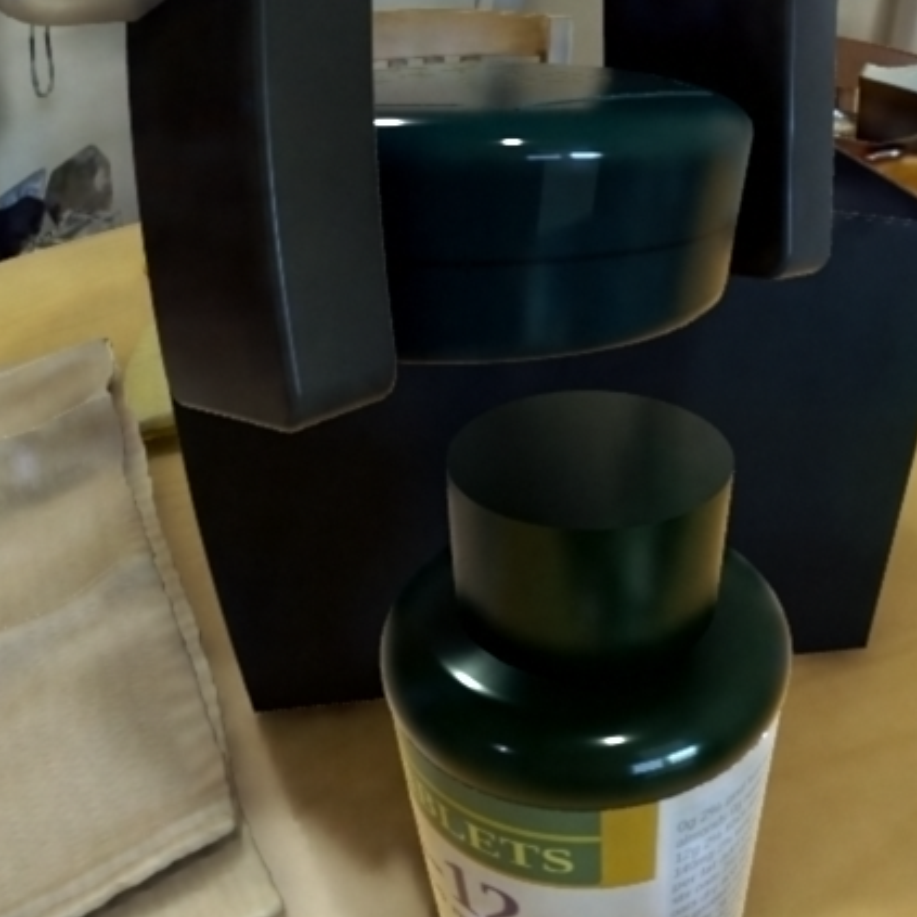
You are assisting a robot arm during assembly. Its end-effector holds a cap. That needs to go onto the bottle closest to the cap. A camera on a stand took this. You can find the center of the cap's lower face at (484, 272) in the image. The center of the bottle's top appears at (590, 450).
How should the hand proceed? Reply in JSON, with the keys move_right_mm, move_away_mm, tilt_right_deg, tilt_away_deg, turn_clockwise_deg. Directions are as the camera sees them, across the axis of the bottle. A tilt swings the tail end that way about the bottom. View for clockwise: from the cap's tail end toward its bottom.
{"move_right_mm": 10.3, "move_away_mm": 13.2, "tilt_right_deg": -1, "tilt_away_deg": 0, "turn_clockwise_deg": 0}

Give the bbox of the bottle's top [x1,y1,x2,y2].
[447, 390, 732, 530]

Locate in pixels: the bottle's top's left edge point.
(445, 454)

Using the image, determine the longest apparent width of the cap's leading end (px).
482

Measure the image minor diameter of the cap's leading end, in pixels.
153

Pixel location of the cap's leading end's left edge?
(252, 284)

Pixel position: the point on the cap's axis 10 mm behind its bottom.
(489, 153)

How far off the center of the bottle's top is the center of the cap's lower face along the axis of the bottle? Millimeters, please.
24 mm

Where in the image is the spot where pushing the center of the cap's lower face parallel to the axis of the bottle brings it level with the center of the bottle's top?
(487, 520)
